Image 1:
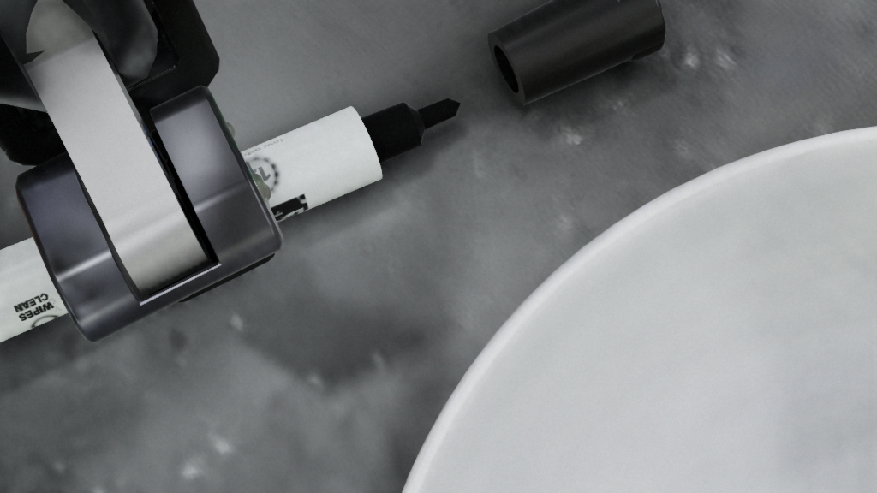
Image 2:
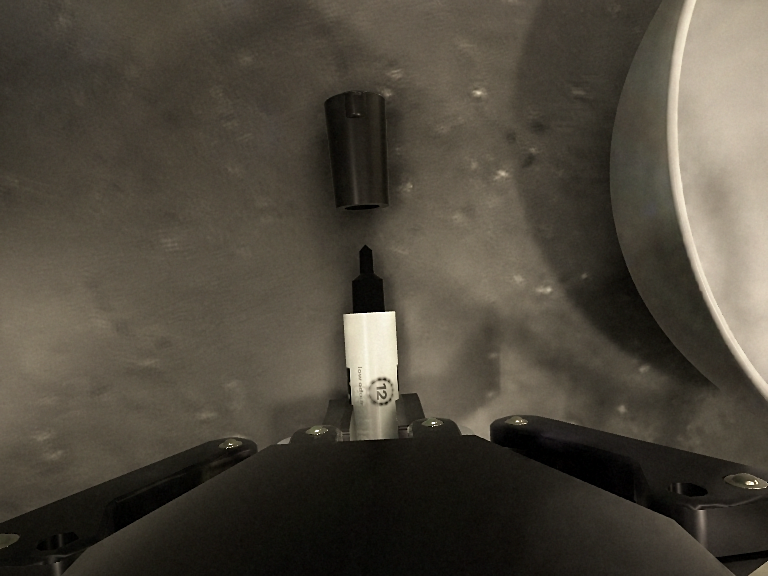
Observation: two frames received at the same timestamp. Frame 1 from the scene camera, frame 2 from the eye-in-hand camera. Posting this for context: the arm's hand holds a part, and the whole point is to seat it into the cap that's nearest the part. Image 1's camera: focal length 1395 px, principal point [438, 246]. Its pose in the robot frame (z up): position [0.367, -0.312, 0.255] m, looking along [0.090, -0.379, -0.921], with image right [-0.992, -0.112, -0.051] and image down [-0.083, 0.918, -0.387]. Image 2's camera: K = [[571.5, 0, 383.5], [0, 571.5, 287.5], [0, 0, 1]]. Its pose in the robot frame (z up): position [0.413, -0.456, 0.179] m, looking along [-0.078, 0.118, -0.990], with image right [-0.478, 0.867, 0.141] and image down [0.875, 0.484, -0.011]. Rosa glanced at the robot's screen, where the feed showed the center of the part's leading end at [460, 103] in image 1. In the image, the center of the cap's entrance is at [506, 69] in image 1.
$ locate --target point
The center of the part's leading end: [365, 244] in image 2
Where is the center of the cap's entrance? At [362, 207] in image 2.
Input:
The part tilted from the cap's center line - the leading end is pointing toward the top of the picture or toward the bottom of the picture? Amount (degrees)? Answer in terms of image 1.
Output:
down, 3°

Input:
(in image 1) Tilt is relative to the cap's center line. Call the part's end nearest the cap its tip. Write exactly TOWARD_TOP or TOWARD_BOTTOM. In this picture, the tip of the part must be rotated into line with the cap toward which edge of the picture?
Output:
TOWARD_TOP

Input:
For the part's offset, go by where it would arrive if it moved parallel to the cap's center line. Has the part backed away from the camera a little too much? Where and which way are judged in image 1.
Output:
Yes

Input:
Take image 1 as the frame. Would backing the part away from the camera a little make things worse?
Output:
Yes

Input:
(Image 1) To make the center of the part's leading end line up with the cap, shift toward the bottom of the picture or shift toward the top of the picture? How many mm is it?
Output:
up, 2.2 mm

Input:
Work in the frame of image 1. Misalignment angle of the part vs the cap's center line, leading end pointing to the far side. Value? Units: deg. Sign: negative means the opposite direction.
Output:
2

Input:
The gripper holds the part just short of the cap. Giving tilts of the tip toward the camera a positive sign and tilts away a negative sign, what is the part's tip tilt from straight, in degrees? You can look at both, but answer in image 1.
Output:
-2°

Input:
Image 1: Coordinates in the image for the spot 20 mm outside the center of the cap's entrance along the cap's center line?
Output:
[417, 111]

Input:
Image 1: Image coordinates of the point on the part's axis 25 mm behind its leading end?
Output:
[347, 150]

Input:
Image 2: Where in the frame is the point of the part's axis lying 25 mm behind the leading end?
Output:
[369, 326]

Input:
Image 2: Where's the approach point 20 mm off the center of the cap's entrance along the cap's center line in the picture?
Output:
[367, 274]

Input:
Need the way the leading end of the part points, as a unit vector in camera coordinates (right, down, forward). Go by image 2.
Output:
[-0.06, -1.00, 0.05]

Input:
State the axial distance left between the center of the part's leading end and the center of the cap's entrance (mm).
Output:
10.8 mm

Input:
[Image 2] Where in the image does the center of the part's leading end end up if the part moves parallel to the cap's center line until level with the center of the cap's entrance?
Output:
[362, 209]

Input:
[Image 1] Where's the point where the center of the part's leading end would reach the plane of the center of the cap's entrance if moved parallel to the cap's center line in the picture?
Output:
[507, 80]

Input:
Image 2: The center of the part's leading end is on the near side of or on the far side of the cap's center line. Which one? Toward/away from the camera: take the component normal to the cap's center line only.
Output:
far side

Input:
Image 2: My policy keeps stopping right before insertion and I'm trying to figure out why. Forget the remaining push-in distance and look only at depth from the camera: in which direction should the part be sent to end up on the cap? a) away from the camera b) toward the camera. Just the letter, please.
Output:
b
